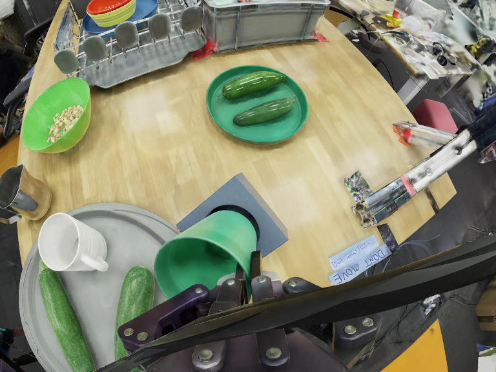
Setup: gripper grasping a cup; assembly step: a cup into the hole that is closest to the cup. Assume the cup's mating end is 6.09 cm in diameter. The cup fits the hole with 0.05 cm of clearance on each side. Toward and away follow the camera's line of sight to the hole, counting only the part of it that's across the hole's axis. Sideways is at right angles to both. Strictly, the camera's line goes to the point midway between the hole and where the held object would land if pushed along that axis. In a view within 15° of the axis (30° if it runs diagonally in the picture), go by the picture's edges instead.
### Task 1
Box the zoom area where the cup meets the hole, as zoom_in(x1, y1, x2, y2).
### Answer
zoom_in(150, 190, 270, 310)
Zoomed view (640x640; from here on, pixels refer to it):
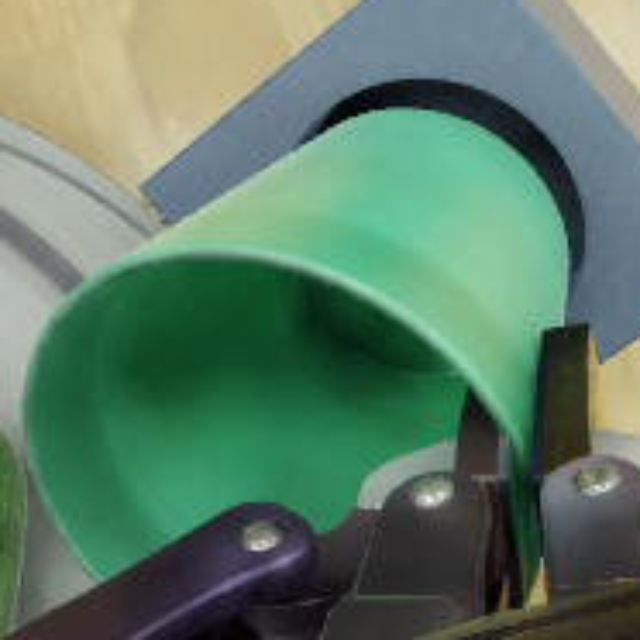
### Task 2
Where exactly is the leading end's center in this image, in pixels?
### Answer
[420, 248]
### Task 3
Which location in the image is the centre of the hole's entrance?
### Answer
[427, 232]
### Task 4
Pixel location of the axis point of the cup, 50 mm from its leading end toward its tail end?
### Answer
[340, 376]
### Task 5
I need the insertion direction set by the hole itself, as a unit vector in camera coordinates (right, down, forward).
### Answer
[0.12, -0.13, 0.98]
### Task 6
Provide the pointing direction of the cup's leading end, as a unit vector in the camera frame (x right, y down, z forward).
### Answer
[0.17, -0.20, 0.96]
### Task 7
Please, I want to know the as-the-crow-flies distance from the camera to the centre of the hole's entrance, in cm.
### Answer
24.6 cm
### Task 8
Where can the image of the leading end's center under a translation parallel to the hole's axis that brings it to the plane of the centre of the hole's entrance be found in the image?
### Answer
[428, 235]
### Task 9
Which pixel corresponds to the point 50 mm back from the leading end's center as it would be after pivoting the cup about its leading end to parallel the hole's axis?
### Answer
[355, 355]
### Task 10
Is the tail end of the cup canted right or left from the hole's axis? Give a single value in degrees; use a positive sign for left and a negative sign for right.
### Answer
0
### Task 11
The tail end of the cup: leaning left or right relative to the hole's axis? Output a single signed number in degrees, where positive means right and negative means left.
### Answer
0
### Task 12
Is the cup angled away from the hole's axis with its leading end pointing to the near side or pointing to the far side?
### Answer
Near side
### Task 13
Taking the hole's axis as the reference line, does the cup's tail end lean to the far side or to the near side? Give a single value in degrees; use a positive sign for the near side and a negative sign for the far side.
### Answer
-5
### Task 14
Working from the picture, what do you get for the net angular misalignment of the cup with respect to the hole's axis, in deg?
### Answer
5°
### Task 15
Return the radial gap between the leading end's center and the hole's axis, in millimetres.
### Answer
0.6 mm
